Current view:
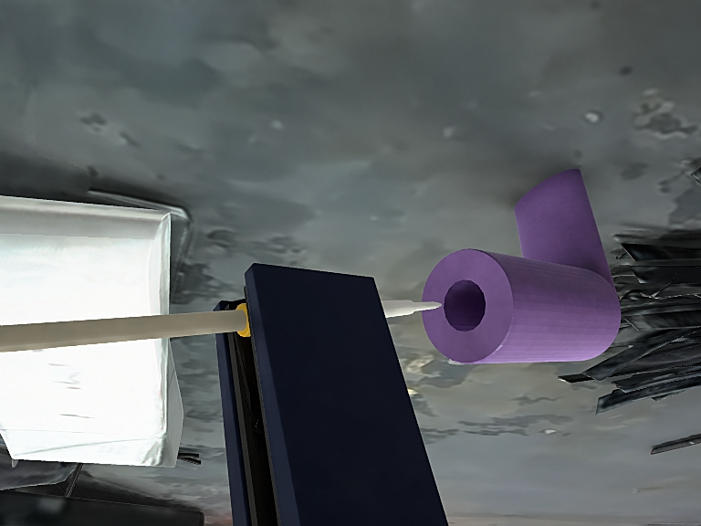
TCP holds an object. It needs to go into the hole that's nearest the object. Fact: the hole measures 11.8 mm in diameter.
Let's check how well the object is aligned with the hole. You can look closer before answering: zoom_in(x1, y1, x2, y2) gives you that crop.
zoom_in(390, 240, 530, 380)
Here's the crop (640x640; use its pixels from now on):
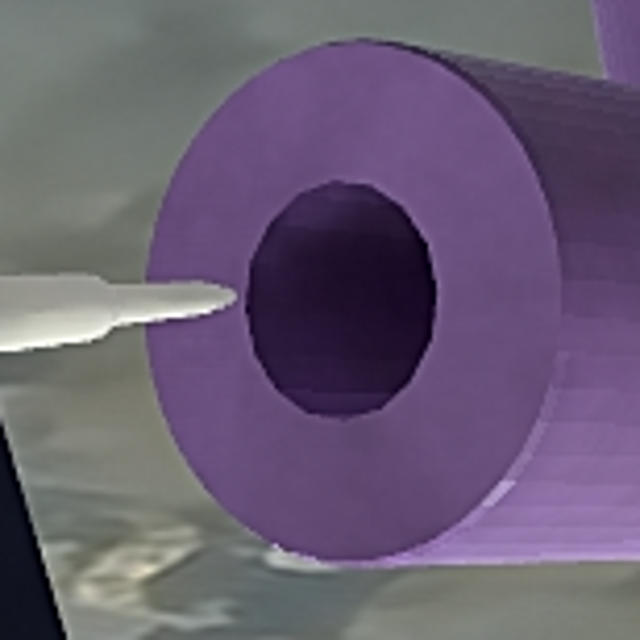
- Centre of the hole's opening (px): (338, 299)
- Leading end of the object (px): (231, 295)
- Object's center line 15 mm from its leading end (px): (16, 312)
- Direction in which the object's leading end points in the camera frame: [0.78, -0.01, 0.63]
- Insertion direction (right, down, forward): [0.74, 0.09, 0.66]
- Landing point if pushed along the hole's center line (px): (261, 297)
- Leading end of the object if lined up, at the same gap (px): (308, 297)
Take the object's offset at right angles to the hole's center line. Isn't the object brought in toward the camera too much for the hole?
No
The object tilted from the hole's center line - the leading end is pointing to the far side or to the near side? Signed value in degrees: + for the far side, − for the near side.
-3
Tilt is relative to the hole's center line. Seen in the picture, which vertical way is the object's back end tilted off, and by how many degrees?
Down, 6°
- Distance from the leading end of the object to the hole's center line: 4.9 mm
